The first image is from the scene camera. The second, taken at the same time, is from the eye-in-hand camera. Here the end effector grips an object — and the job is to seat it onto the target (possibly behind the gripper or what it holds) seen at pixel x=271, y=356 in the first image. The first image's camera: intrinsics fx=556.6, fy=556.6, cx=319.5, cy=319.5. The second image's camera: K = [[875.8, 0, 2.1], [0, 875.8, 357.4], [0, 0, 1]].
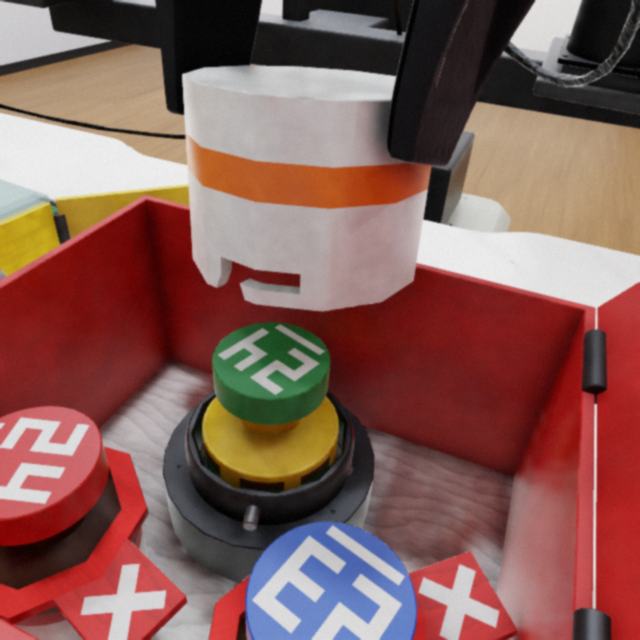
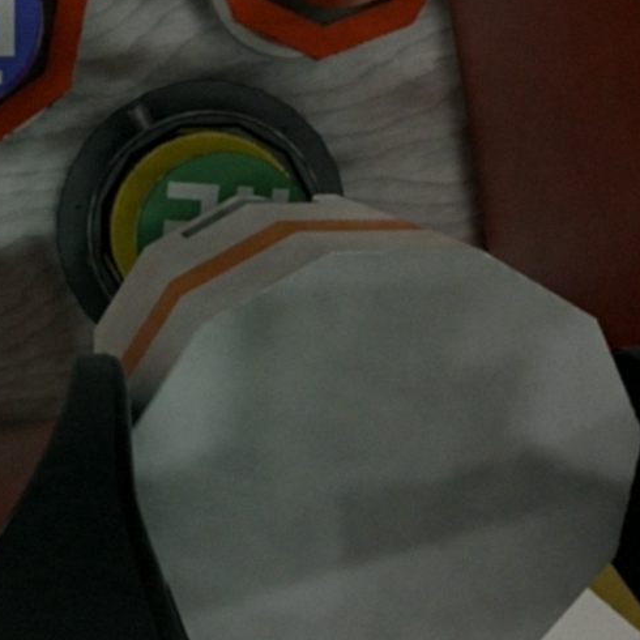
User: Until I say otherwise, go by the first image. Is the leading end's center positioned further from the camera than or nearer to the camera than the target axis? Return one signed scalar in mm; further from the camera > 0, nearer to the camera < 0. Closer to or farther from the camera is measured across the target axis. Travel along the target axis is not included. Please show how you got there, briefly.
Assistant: Leading end at x=305, y=259, target at x=271, y=356
Gap along the axis ≈ 19.7 mm
Pushed straight on, it lands at x=302, y=313
Its miss has a component of 43.9 px further from the camera
Scale that way ≈ 2.08 px/mm
Offset = 43.9 / 2.08 = 21.1 mm
Answer: +21.1

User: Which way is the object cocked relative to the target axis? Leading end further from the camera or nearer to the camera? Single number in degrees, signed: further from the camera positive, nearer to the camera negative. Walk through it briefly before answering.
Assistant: Leading end at x=305, y=259
30 mm back along its center line: x=310, y=154
If it were straight, that would be at x=310, y=158
The difference has a component of 5.1 px further from the camera
At about 1.38 px/mm, that's 5.1 / 1.38 = 3.7 mm
Its tail end leans asin(3.7 / 30) = 7° that way, so its leading end points nearer to the camera
Answer: -7
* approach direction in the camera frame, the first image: [-0.06, 0.80, 0.59]
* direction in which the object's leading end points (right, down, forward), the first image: [-0.06, 0.87, 0.49]
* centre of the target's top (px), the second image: x=222, y=238
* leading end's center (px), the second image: x=270, y=372
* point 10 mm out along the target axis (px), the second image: x=230, y=242
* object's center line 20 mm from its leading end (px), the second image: x=305, y=414
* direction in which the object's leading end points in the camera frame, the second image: [0.02, -0.31, 0.95]
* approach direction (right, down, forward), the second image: [0.09, -0.21, 0.97]
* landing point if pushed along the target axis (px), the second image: x=249, y=349

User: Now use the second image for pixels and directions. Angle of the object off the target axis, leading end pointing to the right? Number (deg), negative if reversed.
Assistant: -4

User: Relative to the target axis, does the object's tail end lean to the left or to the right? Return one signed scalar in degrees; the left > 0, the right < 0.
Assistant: -4
